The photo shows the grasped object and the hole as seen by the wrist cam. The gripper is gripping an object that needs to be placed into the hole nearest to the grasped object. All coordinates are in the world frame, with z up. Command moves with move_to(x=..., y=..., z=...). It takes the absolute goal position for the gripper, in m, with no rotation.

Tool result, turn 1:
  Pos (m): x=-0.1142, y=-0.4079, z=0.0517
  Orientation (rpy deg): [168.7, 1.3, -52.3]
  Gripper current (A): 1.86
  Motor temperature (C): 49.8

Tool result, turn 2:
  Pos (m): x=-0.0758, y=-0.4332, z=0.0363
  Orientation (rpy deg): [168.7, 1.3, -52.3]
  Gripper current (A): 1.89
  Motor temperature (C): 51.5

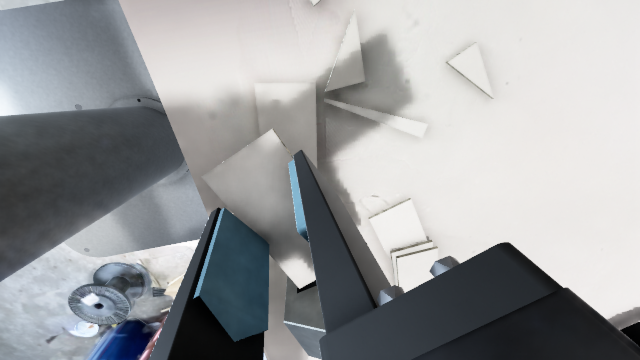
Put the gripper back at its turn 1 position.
move_to(x=-0.1142, y=-0.4079, z=0.0517)
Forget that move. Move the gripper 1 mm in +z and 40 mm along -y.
move_to(x=-0.0758, y=-0.4732, z=0.0373)
